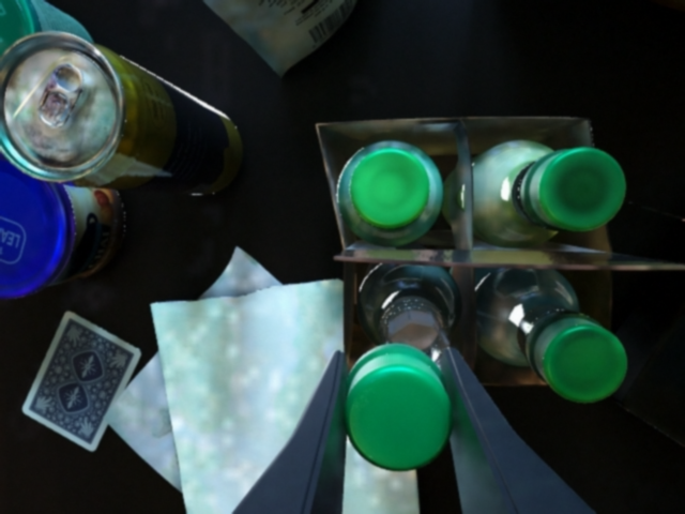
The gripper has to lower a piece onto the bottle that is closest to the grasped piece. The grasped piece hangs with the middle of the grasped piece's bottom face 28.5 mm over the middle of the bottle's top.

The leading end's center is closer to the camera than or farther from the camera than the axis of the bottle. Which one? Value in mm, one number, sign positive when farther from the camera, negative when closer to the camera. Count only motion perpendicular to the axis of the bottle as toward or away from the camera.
2

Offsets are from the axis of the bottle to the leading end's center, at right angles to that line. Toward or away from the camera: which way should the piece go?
Toward the camera

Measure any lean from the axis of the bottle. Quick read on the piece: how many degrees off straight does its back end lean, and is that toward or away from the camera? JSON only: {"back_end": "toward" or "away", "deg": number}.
{"back_end": "toward", "deg": 2}

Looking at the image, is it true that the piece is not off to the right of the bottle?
Yes

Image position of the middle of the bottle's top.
(416, 350)

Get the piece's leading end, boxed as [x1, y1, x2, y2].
[347, 342, 444, 437]

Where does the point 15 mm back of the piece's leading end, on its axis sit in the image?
(397, 412)

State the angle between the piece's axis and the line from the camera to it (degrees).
19 degrees

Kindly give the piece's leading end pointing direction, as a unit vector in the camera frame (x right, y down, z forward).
[0.08, -0.07, 0.99]

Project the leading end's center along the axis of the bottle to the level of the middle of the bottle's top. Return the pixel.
(394, 357)

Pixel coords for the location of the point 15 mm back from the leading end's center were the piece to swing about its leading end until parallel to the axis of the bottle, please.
(395, 415)

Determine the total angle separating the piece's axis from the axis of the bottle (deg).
3 degrees
